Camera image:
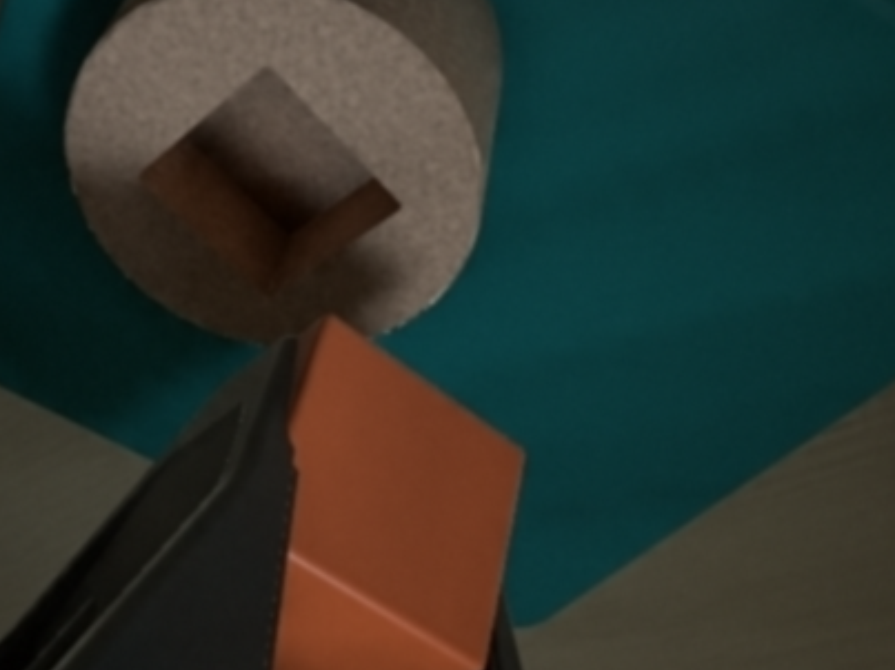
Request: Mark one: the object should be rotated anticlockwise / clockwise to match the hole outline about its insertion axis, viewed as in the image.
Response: clockwise

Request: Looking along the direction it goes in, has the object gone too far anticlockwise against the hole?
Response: Yes

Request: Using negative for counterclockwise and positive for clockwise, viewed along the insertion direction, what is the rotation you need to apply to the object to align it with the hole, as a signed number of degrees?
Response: +9°

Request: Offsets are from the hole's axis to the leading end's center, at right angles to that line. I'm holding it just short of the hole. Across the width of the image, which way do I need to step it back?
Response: To the left.

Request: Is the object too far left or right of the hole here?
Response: right

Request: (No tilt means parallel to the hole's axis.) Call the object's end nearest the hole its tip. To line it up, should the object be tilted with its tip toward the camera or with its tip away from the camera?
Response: Tilt it 6° with its tip away from the camera.

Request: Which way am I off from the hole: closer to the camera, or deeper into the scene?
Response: Closer to the camera.

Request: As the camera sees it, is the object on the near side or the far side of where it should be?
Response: the near side

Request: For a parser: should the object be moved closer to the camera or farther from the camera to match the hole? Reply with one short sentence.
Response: It should be moved farther from the camera.

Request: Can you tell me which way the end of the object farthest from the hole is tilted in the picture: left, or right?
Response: Left
